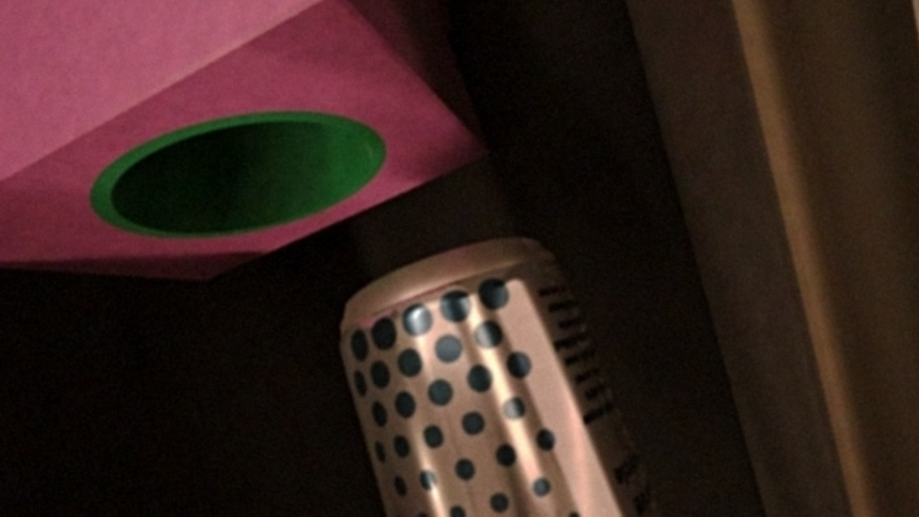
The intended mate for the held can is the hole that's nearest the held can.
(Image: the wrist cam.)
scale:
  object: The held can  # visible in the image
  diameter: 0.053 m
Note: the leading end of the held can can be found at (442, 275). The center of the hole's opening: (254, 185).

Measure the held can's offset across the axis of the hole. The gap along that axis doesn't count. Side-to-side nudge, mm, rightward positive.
-34.7 mm
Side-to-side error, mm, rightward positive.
34.7 mm
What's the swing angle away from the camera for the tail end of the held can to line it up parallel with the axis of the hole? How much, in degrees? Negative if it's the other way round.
1
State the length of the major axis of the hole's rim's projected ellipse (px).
264 px
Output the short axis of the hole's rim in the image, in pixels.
103 px
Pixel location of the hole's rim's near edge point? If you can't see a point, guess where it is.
(214, 129)
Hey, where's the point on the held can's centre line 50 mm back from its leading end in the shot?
(518, 497)
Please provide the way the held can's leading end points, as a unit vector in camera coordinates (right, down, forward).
[-0.32, -0.92, 0.21]
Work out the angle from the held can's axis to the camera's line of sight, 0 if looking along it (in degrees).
79°
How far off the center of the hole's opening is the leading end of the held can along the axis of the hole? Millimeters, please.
33.1 mm
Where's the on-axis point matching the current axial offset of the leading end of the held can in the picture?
(291, 323)
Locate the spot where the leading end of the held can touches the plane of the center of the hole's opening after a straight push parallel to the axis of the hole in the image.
(399, 146)
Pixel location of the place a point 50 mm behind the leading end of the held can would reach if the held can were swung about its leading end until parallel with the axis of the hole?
(517, 496)
